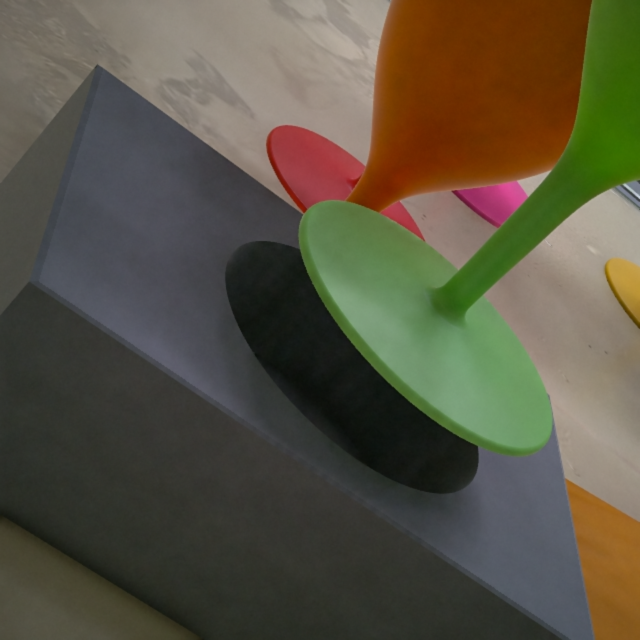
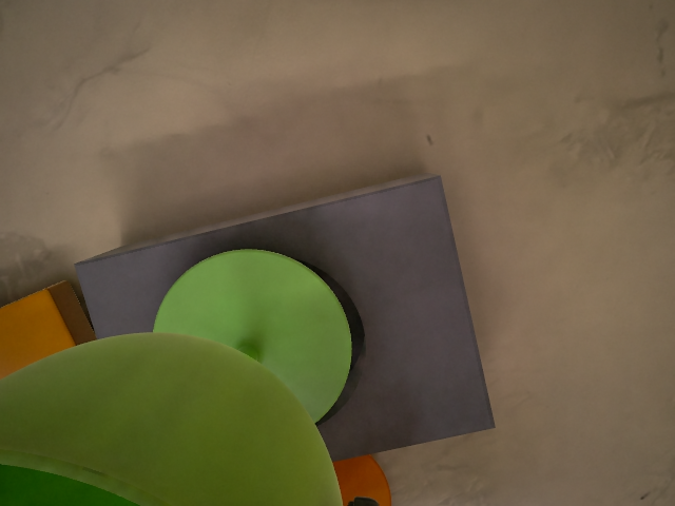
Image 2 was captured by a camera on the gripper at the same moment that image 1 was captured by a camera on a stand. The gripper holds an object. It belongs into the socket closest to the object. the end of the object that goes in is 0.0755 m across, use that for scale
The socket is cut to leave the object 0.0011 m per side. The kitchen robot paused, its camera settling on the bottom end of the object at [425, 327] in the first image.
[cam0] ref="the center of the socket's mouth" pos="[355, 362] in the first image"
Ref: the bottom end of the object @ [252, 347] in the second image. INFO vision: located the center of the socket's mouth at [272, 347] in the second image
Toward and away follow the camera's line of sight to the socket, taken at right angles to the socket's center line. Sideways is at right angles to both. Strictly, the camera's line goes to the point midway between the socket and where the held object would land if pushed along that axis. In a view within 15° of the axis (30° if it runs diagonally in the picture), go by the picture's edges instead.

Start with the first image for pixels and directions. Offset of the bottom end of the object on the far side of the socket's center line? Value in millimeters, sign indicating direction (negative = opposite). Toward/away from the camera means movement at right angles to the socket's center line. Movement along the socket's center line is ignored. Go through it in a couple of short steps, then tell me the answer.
The first image: leading end at [425, 327], socket at [355, 362]
The second image: leading end at [252, 347], socket at [272, 347]
Let g be the gap along the axis, d the offset away from the first image's camera, and s the offset downward in the first image
s ≈ 5.6 mm
In the first image it looks 16.9 mm out along the axis: 0.91 g + 0.41 d = 16.9
In the second image it looks 3.0 mm out along the axis: 0.33 g + 0.91 d + 0.25 s = 3.0
Solving: g = 21.3 mm, d = -5.9 mm
Answer: -5.9
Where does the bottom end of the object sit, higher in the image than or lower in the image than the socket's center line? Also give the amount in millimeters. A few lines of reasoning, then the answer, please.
Leading end at [425, 327], socket at [355, 362]
Gap along the axis ≈ 21.1 mm
Pushed straight in, it lands at [365, 386]
Its miss has a component of 23.9 px down in the image
Scale that way ≈ 4.28 px/mm
Offset = 23.9 / 4.28 = 5.6 mm
Answer: 5.6 mm lower
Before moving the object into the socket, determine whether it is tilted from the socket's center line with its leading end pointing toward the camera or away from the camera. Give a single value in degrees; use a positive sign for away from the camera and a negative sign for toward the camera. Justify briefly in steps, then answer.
Leading end at [425, 327]
50 mm back along its center line: [579, 175]
If it were straight, that would be at [578, 175]
The difference has a component of 0.0 px toward the camera
At about 1.18 px/mm, that's 0.0 / 1.18 = 0.0 mm
Its tail end leans asin(0.0 / 50) = 0° that way
Answer: 0
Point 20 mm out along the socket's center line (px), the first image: [411, 306]
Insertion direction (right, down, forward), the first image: [-0.64, 0.66, 0.41]
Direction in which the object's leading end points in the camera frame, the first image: [-0.64, 0.65, 0.41]
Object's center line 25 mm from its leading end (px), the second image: [239, 369]
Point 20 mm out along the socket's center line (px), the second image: [264, 363]
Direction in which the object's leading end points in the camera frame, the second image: [0.04, -0.15, 0.99]
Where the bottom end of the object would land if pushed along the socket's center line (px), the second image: [260, 331]
